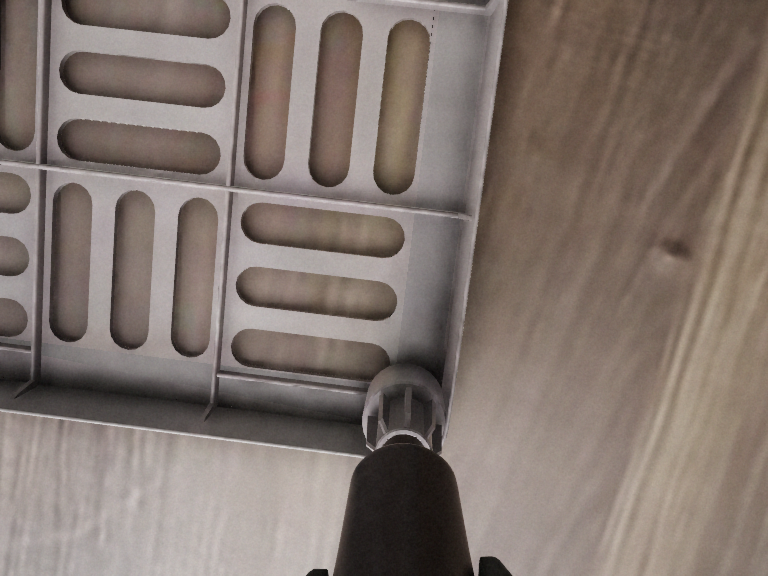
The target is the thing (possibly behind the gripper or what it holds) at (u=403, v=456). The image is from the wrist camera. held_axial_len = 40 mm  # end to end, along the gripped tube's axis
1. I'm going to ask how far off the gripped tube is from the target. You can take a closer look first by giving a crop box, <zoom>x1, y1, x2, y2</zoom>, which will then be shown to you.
<zoom>320, 316, 580, 576</zoom>
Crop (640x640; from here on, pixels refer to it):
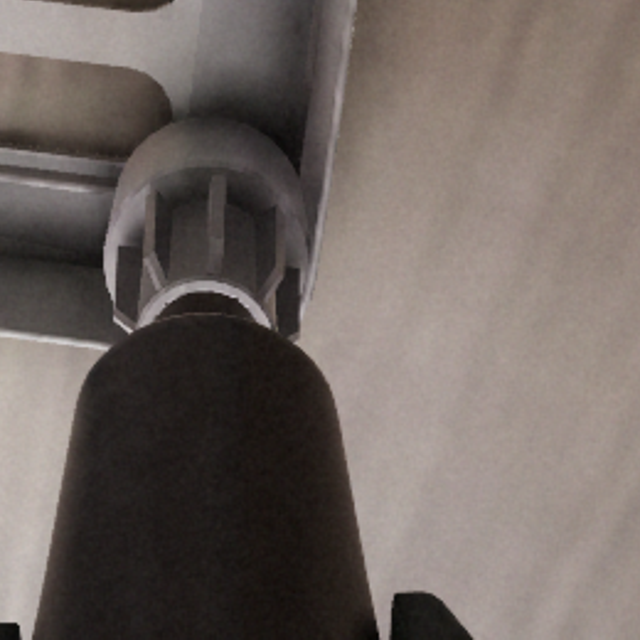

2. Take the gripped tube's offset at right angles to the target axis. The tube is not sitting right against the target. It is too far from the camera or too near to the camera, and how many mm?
Too near to the camera, by 2.1 mm.

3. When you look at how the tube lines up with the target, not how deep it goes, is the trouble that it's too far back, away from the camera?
No

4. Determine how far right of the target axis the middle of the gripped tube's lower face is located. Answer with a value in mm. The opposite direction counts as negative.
0.2

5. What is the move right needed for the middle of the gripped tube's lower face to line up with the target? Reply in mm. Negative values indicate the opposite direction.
-0.2

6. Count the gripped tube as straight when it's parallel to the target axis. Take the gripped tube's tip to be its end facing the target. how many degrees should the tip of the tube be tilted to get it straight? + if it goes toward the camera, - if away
-12.8°

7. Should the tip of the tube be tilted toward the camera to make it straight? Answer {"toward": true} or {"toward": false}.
{"toward": false}
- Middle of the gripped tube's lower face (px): [205, 414]
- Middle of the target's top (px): [204, 344]
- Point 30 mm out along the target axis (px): [201, 506]
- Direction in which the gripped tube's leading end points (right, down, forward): [0.03, -0.36, 0.93]
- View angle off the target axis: 24.3 degrees
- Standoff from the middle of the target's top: 18.8 mm
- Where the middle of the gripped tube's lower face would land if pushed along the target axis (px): [207, 324]
